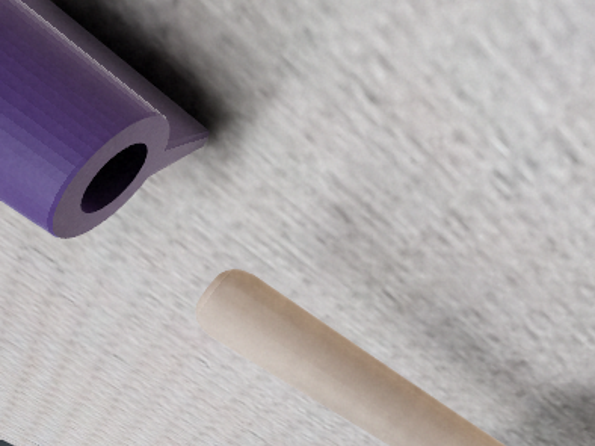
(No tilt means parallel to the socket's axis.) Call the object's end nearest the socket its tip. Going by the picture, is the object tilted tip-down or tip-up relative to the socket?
tip-down

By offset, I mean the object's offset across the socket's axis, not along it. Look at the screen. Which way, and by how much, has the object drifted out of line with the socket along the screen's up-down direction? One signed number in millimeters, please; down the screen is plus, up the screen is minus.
+6.8 mm

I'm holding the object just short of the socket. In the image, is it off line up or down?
down
